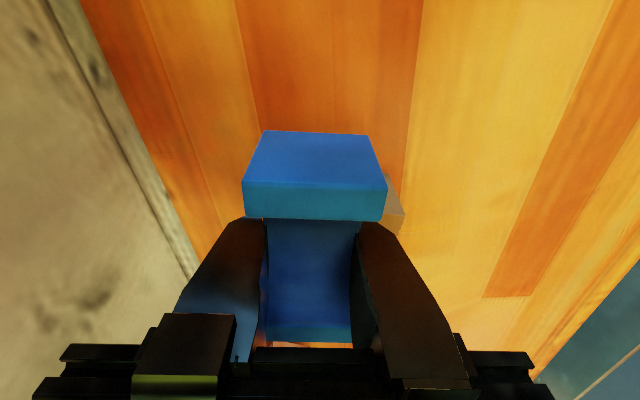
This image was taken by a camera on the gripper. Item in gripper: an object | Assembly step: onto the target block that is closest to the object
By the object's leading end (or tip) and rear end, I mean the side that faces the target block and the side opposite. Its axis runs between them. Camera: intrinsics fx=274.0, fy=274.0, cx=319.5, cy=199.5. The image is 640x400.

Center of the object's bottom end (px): (312,215)
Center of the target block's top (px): (357,241)
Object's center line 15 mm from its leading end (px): (311,246)
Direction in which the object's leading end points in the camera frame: [-0.01, -0.57, 0.83]
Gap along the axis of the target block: 2.8 mm
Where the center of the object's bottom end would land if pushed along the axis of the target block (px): (312,210)
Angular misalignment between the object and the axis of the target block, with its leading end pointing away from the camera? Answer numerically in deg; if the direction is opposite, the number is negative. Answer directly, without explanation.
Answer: 1
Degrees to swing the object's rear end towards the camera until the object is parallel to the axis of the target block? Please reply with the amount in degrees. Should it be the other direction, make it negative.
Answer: -1
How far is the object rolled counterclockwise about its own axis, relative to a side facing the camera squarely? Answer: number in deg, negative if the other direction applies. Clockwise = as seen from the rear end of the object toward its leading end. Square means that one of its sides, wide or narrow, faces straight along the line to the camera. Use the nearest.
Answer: -1
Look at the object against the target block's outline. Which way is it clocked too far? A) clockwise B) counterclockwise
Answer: B
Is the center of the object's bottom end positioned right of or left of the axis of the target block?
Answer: Left
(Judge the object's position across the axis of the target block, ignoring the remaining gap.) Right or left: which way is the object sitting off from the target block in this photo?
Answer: left
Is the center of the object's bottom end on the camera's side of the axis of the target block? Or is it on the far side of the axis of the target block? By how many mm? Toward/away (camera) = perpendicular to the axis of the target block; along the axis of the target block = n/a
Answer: 16.1 mm to the camera's side
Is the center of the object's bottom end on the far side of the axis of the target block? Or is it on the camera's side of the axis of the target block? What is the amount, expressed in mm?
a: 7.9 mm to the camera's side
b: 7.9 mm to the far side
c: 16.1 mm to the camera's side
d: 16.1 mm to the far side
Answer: c
